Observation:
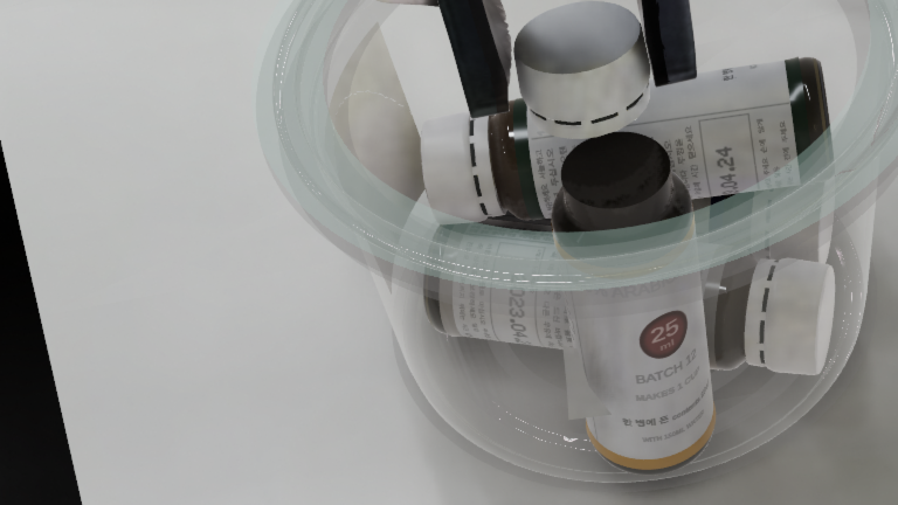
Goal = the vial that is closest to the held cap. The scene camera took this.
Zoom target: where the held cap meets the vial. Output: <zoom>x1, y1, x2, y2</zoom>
<zoom>500, 0, 810, 310</zoom>
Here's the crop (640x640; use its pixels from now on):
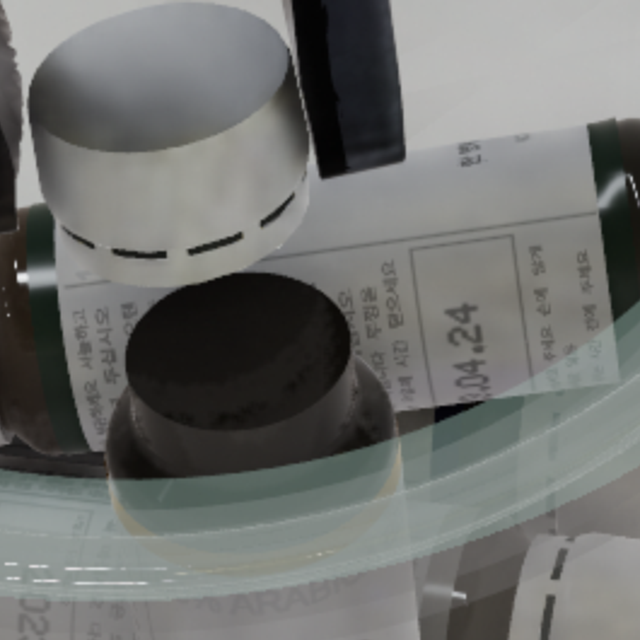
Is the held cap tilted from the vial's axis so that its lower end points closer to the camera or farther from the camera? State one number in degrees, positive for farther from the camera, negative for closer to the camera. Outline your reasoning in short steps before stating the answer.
If it were straight, the held cap would be seen about 48° from end-on
It's seen about 55° from end-on
Its top leans 55 - 48 = 7° farther from the camera, so its lower end points closer to the camera
Answer: -7
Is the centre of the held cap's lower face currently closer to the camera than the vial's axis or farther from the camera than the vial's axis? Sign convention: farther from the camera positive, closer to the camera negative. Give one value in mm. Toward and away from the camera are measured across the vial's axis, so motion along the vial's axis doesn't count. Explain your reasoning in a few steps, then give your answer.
Lower end at [183, 210], vial at [237, 349]
Gap along the axis ≈ 5.1 mm
Pushed straight on, it lands at [190, 256]
Its miss has a component of 98.7 px farther from the camera
Scale that way ≈ 8.4 px/mm
Offset = 98.7 / 8.4 = 11.8 mm
Answer: +11.8
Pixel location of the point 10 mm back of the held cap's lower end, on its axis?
[164, 109]
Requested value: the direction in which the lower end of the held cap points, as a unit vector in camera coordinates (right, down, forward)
[0.20, 0.76, 0.62]
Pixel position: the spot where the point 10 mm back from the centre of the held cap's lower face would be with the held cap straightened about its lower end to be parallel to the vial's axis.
[169, 117]
